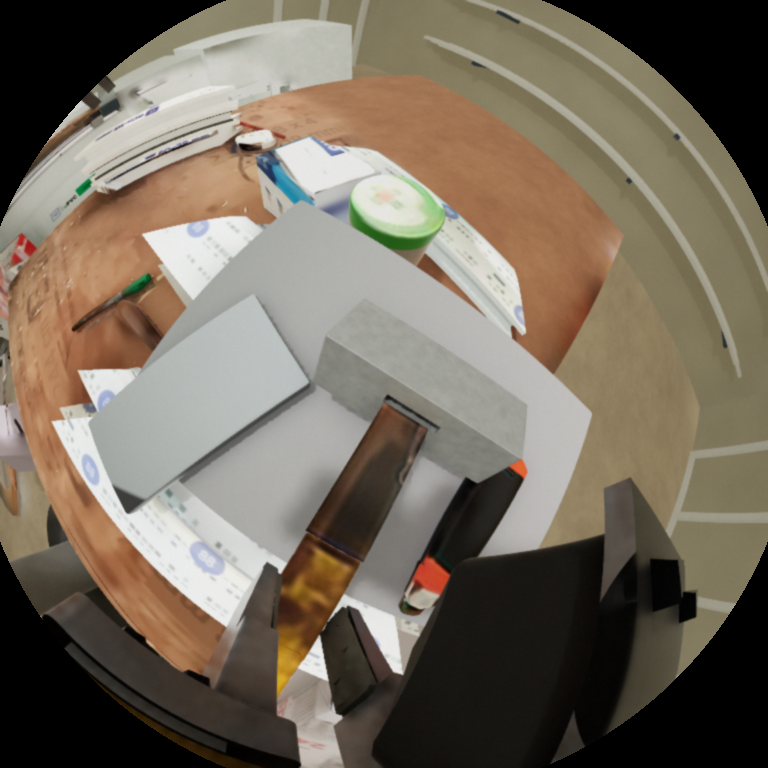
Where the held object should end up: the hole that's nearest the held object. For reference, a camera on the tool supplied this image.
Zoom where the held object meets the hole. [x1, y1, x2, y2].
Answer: [280, 340, 520, 580]
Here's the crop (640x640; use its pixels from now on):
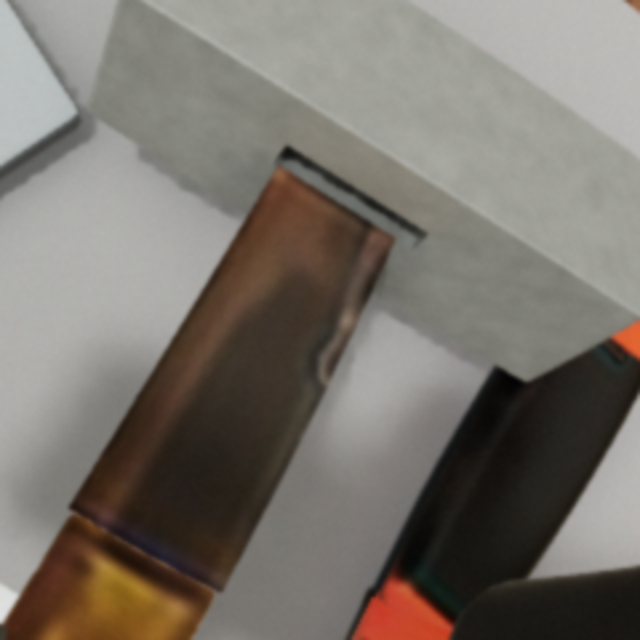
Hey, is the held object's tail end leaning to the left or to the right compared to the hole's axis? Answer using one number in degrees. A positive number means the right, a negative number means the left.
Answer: -1
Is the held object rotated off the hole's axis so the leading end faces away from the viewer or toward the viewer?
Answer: Toward
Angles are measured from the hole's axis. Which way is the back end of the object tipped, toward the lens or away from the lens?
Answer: Away from the lens
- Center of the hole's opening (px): (350, 199)
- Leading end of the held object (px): (336, 203)
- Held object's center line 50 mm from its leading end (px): (189, 474)
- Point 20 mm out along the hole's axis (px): (304, 294)
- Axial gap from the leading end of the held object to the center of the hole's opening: 0.8 mm
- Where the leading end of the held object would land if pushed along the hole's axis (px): (338, 200)
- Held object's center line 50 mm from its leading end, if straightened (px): (197, 471)
